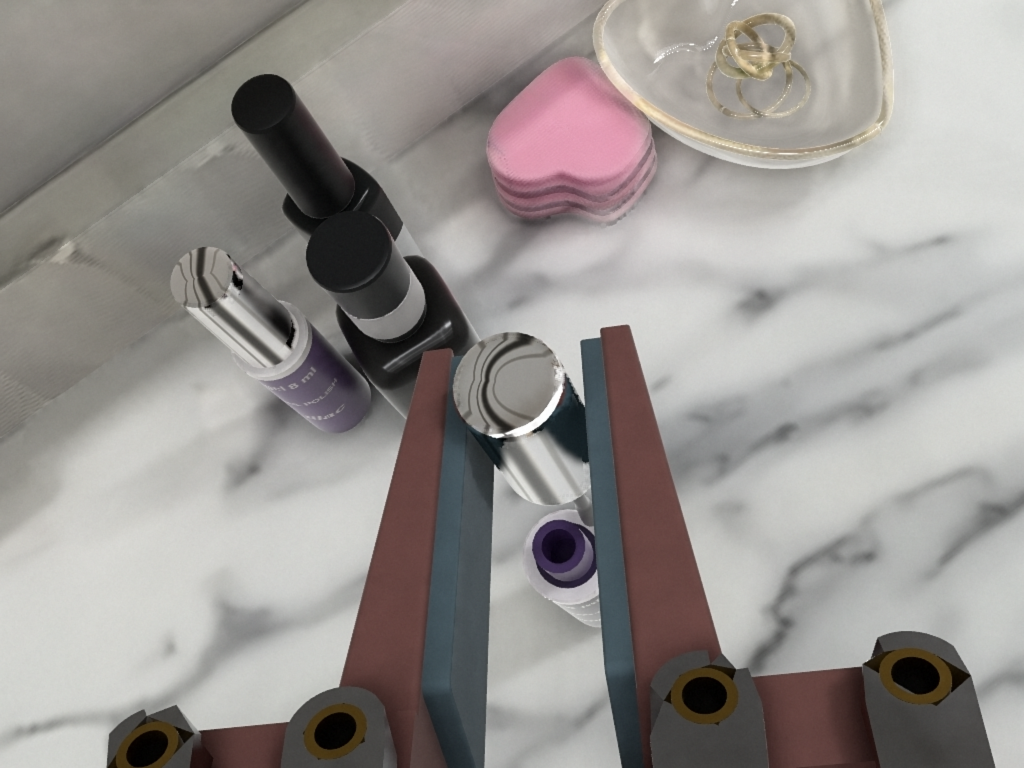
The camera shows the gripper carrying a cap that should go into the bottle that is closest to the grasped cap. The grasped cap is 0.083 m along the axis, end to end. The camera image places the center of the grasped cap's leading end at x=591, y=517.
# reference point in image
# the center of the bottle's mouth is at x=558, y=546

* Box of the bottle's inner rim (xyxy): [541, 529, 575, 563]
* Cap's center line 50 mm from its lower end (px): x=549, y=451
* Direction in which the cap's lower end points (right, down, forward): [0.20, 0.32, 0.93]
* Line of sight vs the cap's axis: 14 degrees
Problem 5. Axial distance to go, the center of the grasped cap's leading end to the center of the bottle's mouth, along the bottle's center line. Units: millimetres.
Hard to tell from nearly end-on: probably 0 to 11 mm. A look from the side would help.
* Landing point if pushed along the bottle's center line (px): x=594, y=522
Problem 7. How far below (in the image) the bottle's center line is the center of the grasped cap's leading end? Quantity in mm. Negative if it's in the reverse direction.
-4.6
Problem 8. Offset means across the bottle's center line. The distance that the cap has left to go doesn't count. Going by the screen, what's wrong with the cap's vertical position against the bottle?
It's high
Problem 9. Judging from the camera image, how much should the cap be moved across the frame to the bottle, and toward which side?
7.5 mm toward the left
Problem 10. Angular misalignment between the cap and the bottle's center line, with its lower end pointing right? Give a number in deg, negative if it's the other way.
+1
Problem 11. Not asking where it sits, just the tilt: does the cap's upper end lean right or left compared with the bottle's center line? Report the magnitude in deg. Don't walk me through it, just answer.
Left, 1 degree
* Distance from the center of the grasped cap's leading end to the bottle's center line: 8.8 mm
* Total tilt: 1 degree
